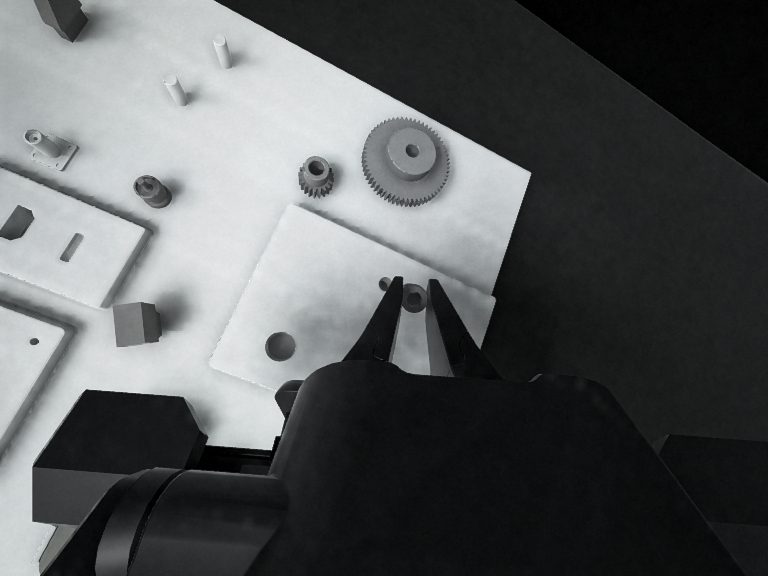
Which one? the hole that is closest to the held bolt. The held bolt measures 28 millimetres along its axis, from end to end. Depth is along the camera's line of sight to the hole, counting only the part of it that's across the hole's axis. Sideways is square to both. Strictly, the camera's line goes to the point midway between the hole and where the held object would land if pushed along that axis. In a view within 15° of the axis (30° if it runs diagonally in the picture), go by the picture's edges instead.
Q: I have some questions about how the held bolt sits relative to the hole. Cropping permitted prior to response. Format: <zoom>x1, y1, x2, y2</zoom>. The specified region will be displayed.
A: <zoom>370, 240, 470, 340</zoom>
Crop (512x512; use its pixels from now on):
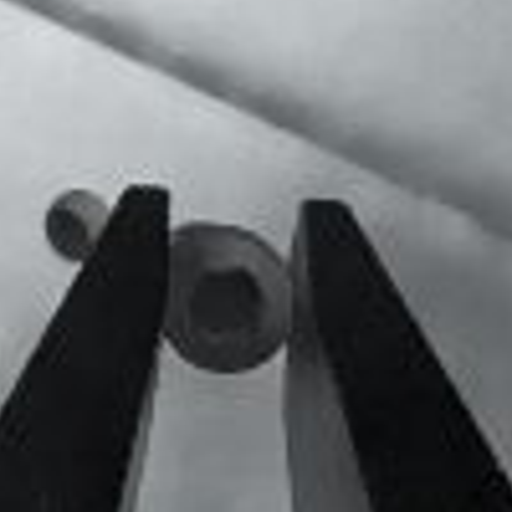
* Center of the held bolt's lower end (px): (198, 256)
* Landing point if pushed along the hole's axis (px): (126, 287)

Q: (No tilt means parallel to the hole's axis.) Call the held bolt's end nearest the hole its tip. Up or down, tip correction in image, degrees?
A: Down 9.1°

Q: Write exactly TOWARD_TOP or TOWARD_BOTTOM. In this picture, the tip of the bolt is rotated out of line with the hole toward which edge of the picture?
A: TOWARD_TOP
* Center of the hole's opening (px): (81, 226)

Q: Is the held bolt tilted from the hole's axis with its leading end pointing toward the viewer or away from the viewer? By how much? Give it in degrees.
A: 17.7 degrees away

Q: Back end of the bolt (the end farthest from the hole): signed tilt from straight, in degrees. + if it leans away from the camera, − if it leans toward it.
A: -17.7°
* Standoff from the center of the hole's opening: 30.4 mm
